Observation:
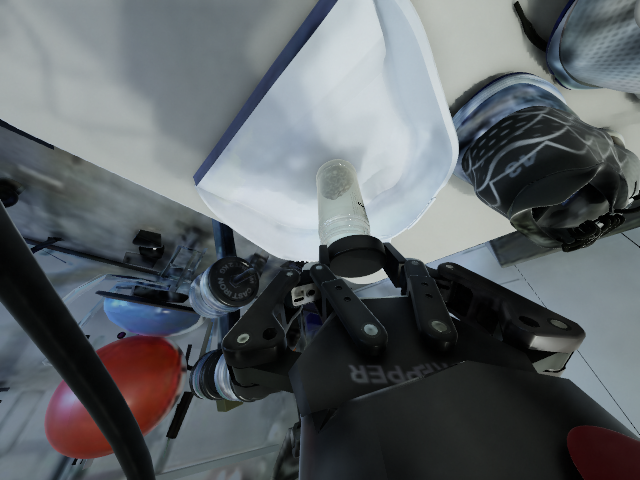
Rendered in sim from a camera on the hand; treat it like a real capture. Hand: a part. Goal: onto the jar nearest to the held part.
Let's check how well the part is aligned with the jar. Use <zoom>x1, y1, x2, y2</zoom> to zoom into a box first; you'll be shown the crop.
<zoom>290, 200, 400, 310</zoom>
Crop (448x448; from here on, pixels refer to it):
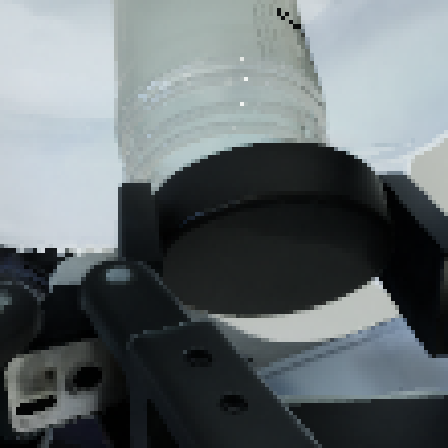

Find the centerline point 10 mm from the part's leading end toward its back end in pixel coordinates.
[268, 252]

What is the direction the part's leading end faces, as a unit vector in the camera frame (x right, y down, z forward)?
[-0.03, -0.80, 0.60]

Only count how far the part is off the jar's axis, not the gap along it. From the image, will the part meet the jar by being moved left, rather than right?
Yes

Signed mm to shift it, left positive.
6.2 mm

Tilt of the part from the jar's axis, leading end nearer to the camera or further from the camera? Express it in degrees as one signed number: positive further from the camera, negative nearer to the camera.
0.1

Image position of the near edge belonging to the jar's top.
[217, 128]

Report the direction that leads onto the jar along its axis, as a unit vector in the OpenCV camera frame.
[-0.04, -0.80, 0.60]

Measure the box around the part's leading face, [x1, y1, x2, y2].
[145, 139, 382, 269]

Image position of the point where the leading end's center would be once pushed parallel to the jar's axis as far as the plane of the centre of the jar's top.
[258, 190]

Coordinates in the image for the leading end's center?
[262, 212]

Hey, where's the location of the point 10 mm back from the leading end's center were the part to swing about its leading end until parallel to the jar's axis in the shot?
[269, 252]

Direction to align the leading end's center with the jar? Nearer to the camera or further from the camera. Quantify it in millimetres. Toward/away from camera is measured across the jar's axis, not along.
nearer, 2.3 mm
